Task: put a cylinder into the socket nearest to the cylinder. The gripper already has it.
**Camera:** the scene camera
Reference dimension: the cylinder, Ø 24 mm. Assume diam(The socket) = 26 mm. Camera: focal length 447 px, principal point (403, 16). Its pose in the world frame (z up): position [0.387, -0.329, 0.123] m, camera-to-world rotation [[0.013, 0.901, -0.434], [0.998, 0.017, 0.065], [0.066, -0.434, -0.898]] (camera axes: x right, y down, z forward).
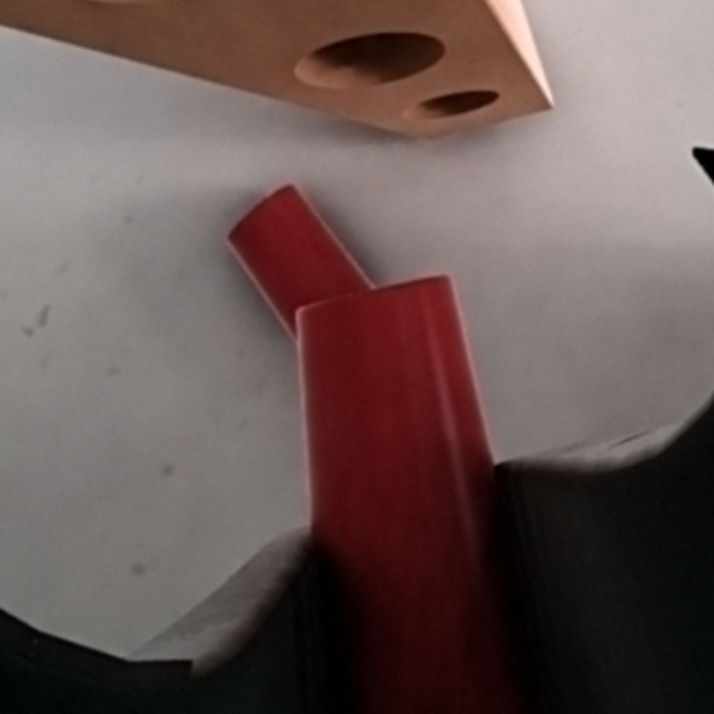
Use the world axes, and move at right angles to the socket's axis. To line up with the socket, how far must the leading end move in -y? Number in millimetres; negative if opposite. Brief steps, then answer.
Move right ≈ 4.5 mm, along [-0.16, 0.99, 0.02]
Move away from the camera ≈ -7.1 mm, along [0.00, 0.02, -1.00]
y: 4.5 × 0.99 + -7.1 × 0.02 = 4.3 mm
Answer: -4.3
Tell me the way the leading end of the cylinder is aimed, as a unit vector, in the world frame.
[-0.98, -0.18, -0.12]
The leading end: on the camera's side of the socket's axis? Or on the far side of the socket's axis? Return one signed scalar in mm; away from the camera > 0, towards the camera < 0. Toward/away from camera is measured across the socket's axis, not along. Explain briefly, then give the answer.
Leading end at (375, 290), socket at (371, 63)
Gap along the axis ≈ 34.1 mm
Pushed straight in, it lands at (348, 80)
Its miss has a component of 12.7 px away from the camera
Scale that way ≈ 1.79 px/mm
Offset = 12.7 / 1.79 = 7.1 mm
Answer: 7.1
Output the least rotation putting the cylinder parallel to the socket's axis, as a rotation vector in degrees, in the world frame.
[-1, 7, -1]
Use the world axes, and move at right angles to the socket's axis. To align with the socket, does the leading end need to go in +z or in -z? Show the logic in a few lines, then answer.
Move right ≈ 4.5 mm, along [-0.16, 0.99, 0.02]
Move away from the camera ≈ -7.1 mm, along [0.00, 0.02, -1.00]
z: 4.5 × 0.02 + -7.1 × -1.0 = 7.2 mm
Answer: +z
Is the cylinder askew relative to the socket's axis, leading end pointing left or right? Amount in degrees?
1 deg left
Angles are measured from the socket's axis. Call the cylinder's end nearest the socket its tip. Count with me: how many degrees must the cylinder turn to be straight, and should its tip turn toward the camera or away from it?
7 degrees, toward the camera.
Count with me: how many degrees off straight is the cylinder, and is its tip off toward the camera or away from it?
7 degrees, away from the camera.
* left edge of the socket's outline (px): (295, 75)
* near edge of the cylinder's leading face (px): (372, 289)
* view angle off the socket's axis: 71 deg
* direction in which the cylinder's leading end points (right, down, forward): [-0.20, -0.83, 0.52]
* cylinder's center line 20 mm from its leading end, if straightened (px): (397, 459)
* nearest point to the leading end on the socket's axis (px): (406, 289)
